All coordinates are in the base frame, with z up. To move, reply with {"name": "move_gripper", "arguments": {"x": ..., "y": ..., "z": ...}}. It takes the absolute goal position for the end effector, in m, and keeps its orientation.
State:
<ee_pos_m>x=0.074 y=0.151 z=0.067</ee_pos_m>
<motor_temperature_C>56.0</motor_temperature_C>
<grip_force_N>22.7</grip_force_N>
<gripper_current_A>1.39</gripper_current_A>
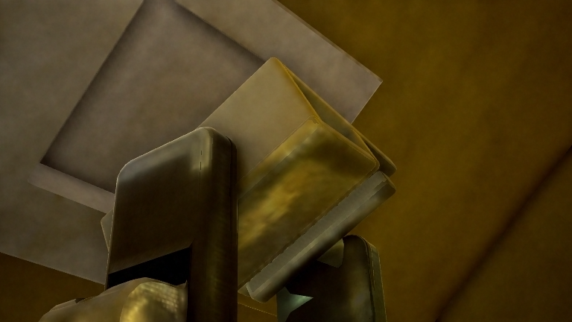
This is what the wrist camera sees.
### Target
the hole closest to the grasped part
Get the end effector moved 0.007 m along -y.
{"name": "move_gripper", "arguments": {"x": 0.074, "y": 0.144, "z": 0.067}}
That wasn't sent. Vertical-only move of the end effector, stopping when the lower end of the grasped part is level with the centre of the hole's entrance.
{"name": "move_gripper", "arguments": {"x": 0.074, "y": 0.151, "z": 0.049}}
